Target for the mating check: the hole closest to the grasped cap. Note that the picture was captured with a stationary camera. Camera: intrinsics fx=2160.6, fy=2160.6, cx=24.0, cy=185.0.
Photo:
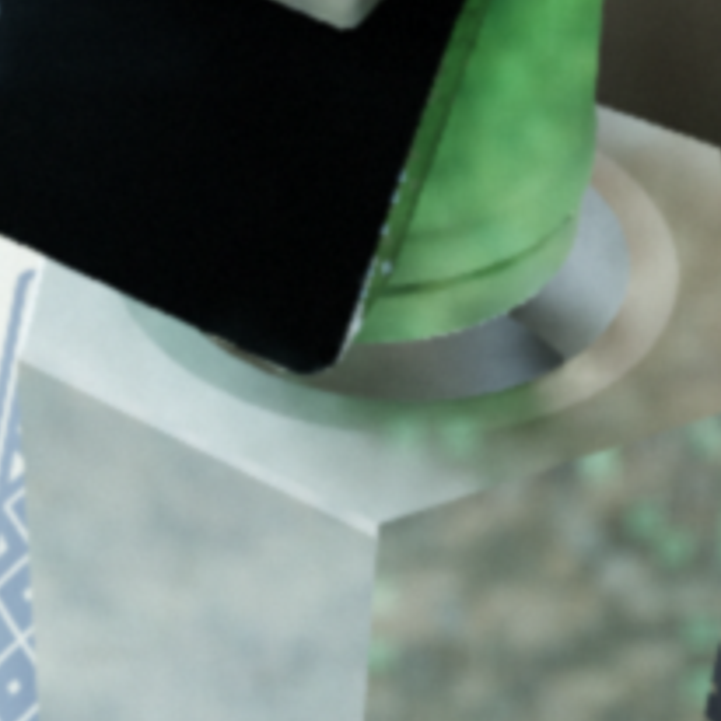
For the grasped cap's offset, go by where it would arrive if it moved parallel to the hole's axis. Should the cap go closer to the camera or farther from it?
Closer

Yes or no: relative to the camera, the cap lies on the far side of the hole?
Yes

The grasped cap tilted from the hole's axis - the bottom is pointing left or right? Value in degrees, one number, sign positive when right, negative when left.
2

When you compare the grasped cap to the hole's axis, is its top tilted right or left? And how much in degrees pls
2° left
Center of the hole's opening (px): [388, 243]
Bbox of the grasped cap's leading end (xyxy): [136, 87, 578, 347]
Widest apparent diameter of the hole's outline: 475 px
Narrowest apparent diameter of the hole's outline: 288 px
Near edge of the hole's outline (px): [380, 400]
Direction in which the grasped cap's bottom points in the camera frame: [0.07, 0.81, 0.58]
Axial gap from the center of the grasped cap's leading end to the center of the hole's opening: 1 mm
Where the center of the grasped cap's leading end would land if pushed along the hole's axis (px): [353, 224]
